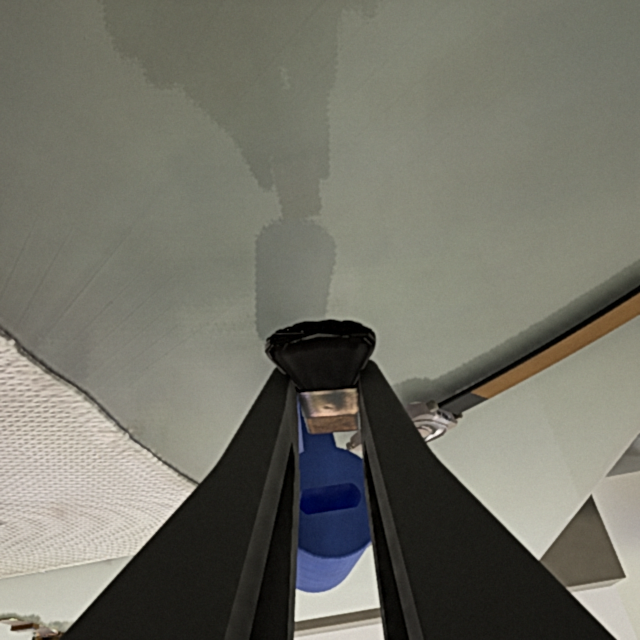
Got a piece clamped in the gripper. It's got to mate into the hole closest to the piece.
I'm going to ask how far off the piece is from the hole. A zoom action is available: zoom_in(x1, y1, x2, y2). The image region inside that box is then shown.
zoom_in(190, 280, 460, 550)
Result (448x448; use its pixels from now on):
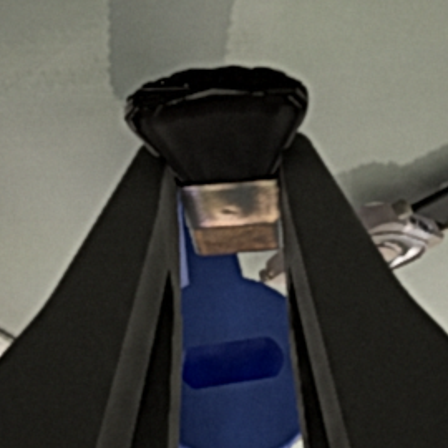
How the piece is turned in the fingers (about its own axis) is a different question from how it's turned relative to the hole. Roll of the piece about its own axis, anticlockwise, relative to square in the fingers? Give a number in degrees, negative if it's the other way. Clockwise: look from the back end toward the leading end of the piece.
1
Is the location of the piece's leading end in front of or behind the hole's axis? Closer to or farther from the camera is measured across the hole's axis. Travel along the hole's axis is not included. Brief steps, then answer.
Leading end at (239, 244), hole at (231, 362)
Gap along the axis ≈ 22.6 mm
Pushed straight in, it lands at (222, 304)
Its miss has a component of 51.7 px away from the viewer
Scale that way ≈ 6.26 px/mm
Offset = 51.7 / 6.26 = 8.3 mm
Answer: Behind
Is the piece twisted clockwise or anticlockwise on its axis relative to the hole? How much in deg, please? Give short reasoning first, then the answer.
Across its leading end, its midline runs from (195, 247) to (282, 241)
Matched to the hole, that would run from (196, 253) to (281, 235)
So it's rolled about 8° clockwise
Answer: 8 deg clockwise
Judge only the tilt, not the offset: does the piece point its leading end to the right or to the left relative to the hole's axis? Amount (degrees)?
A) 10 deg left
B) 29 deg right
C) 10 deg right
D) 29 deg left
C
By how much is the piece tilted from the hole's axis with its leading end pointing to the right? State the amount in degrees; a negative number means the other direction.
10
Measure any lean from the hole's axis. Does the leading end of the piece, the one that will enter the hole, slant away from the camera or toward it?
away
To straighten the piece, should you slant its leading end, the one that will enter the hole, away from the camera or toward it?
toward
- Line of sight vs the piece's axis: 24 deg
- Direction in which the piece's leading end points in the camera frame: [0.09, 0.57, 0.82]
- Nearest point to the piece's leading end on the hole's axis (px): (250, 308)
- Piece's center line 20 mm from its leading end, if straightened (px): (258, 173)
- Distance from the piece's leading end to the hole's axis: 9.2 mm
